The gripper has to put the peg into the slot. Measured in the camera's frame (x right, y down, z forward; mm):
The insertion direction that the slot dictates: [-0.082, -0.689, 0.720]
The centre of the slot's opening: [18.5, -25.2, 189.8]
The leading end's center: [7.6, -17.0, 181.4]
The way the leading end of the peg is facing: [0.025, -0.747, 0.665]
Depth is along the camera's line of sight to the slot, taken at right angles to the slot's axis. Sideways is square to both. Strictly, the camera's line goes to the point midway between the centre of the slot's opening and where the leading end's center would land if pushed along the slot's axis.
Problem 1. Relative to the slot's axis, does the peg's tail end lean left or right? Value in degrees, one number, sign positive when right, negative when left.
-7

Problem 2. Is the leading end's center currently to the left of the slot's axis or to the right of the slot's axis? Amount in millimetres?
12 mm left

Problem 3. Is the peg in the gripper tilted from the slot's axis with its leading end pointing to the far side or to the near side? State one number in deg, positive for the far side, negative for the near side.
-3
